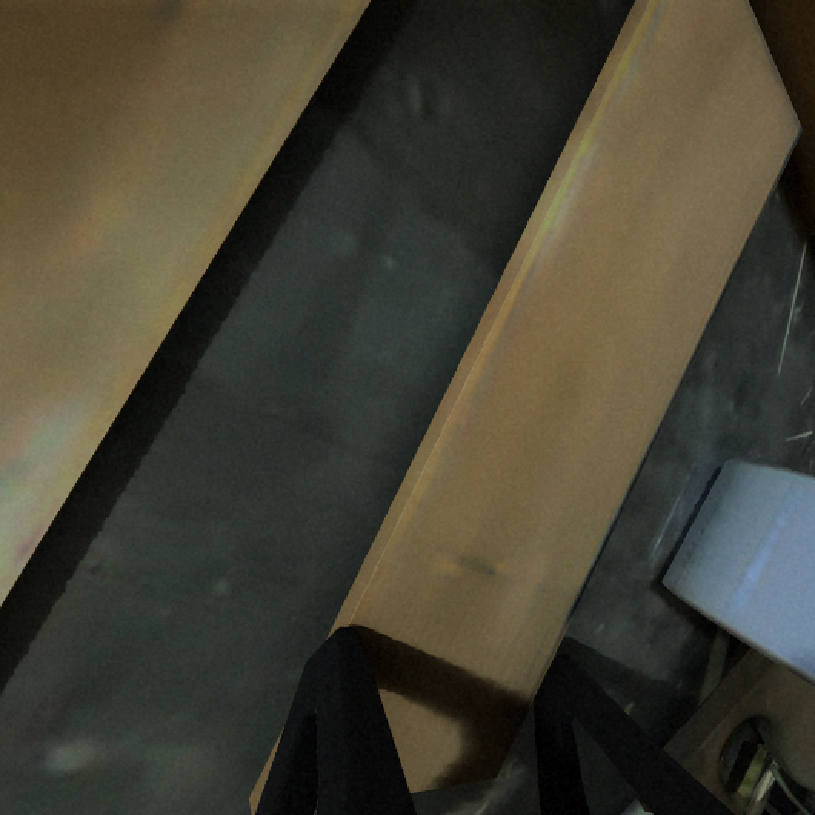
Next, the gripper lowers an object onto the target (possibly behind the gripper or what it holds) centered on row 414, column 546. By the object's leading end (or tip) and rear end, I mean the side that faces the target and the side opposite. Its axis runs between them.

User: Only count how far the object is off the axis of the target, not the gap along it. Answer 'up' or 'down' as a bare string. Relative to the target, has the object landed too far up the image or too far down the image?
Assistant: up
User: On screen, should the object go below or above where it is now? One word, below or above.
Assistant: below
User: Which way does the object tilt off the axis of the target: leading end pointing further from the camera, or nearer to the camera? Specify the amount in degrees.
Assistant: 0°
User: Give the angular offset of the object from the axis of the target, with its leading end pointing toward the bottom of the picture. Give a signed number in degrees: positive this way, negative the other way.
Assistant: 1
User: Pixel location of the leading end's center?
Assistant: (566, 407)
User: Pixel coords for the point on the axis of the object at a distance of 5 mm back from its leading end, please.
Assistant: (578, 411)
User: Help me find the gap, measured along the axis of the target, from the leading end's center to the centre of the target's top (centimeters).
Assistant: 0.69
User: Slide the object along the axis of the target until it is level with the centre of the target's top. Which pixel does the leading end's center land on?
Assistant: (550, 401)
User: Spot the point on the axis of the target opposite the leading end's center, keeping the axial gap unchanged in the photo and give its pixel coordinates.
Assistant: (561, 420)
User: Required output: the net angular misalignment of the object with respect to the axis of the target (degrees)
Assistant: 1
